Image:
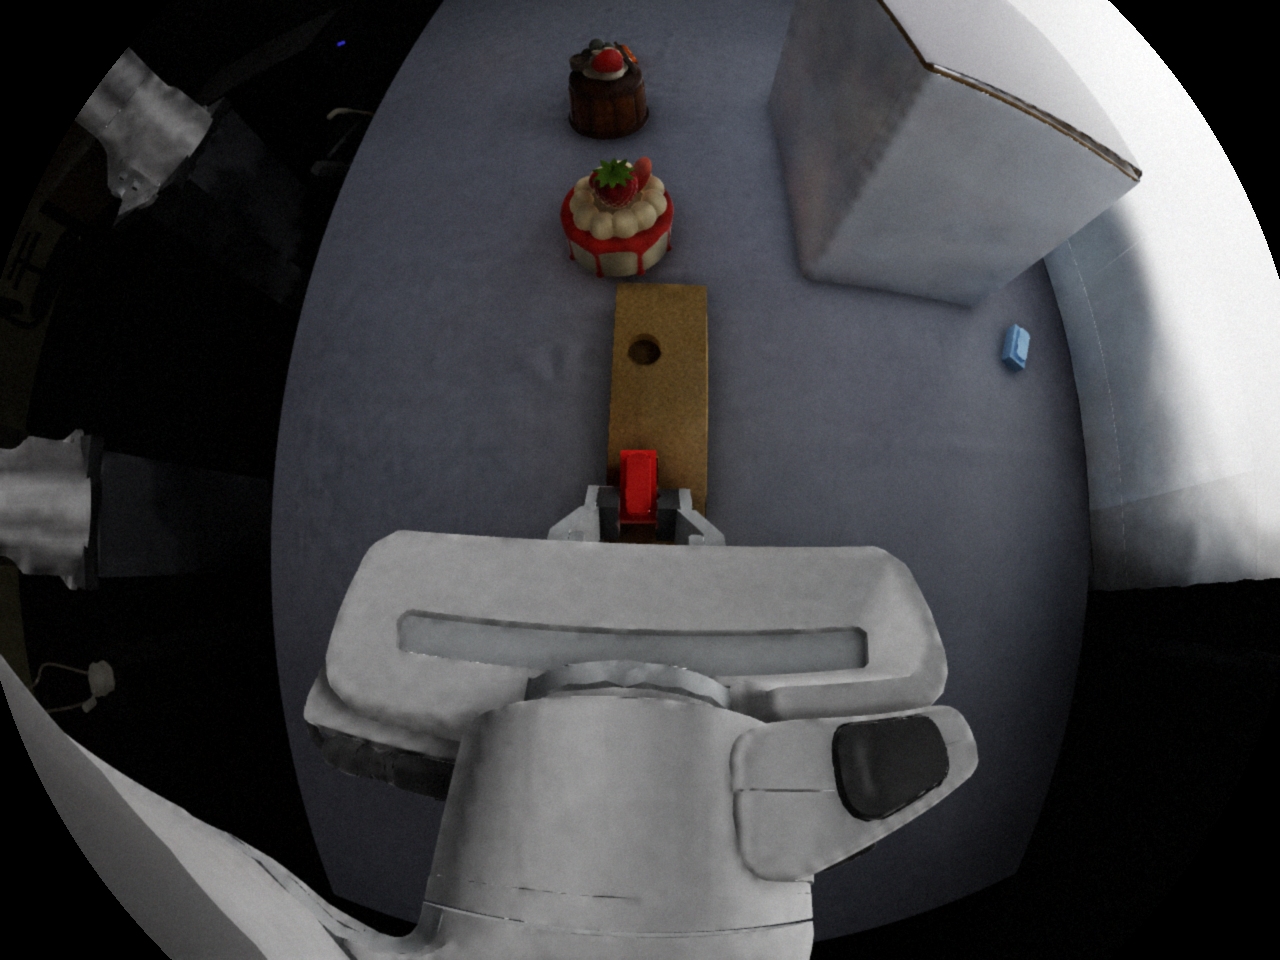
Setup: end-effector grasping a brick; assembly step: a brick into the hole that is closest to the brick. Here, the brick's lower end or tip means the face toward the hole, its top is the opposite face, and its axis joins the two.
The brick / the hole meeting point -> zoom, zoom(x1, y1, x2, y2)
zoom(560, 430, 710, 580)
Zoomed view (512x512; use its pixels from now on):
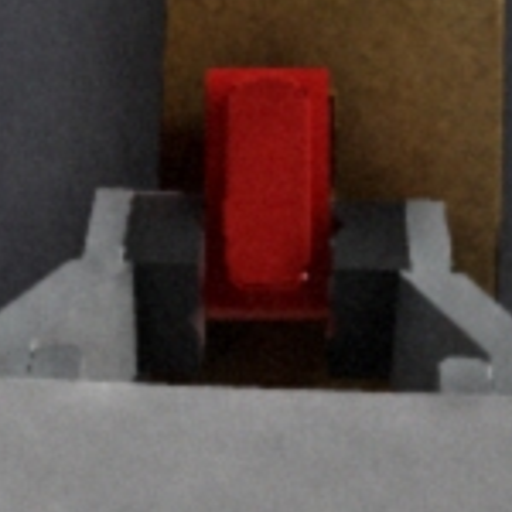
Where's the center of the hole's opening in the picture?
(270, 202)
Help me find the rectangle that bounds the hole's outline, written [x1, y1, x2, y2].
[202, 82, 337, 324]
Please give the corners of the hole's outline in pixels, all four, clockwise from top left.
(211, 82), (337, 86), (329, 324), (202, 320)
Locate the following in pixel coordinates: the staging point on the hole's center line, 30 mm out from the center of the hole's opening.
(266, 181)
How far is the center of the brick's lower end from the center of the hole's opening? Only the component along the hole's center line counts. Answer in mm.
Hard to tell when looking along the axis: probably 0 to 13 mm. A side view would settle it.
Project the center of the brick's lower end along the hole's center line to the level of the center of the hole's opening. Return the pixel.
(269, 205)
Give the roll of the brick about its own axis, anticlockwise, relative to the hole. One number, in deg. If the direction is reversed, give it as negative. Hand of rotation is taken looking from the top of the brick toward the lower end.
2
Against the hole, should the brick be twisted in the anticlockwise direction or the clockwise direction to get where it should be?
clockwise
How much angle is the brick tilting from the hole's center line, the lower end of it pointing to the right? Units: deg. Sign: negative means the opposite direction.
0
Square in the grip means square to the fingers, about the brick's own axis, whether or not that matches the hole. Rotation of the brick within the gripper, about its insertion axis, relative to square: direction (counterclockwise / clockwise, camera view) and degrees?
counterclockwise, 2°
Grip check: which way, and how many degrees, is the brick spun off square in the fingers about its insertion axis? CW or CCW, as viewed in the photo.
CCW 2°
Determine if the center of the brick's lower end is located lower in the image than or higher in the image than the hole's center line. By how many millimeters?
0.4 mm lower
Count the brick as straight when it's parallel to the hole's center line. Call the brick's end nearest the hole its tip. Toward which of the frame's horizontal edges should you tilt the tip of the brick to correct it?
Toward the top edge
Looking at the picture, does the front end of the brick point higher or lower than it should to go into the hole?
lower
